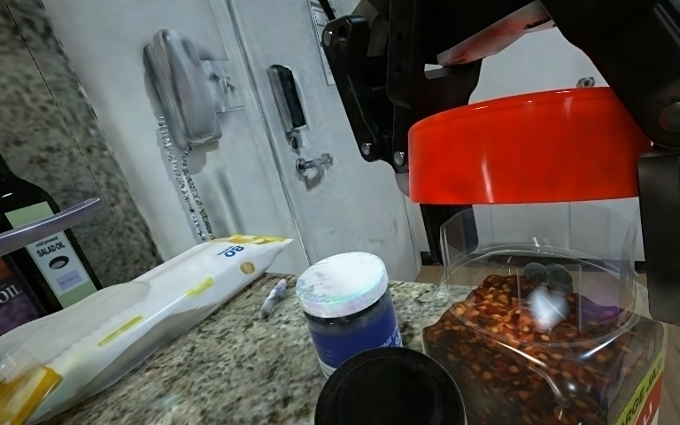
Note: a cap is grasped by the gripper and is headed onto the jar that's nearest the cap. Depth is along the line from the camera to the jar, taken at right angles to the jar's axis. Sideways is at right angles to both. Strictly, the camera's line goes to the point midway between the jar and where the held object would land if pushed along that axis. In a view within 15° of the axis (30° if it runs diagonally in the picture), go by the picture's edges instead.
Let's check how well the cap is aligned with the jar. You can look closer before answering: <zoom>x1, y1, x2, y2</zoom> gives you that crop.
<zoom>260, 0, 680, 420</zoom>
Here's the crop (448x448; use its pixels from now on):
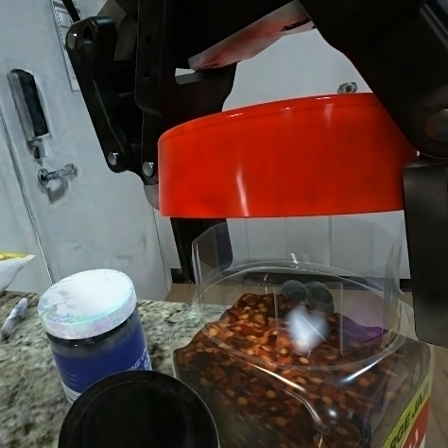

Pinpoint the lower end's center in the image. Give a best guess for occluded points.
(267, 210)

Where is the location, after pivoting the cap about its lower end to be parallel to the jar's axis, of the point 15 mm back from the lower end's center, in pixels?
(263, 155)

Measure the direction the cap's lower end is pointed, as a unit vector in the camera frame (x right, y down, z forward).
[0.06, 1.00, 0.08]

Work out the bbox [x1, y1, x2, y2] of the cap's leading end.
[160, 204, 415, 218]

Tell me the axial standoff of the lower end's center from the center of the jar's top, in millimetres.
11.5

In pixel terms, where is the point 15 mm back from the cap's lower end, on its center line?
(266, 153)

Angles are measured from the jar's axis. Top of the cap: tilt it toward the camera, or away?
Toward

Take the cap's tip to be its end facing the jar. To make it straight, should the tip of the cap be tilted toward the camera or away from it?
The tip should be tilted 17° away from the camera.

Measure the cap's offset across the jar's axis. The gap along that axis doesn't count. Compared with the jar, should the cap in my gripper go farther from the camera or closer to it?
It should go farther from the camera.

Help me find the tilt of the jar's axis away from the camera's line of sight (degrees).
65

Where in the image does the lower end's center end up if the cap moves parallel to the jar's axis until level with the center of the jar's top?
(270, 248)

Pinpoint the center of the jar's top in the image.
(281, 241)

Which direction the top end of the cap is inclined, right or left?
It is inclined to the right.

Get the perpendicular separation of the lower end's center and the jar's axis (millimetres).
5.4
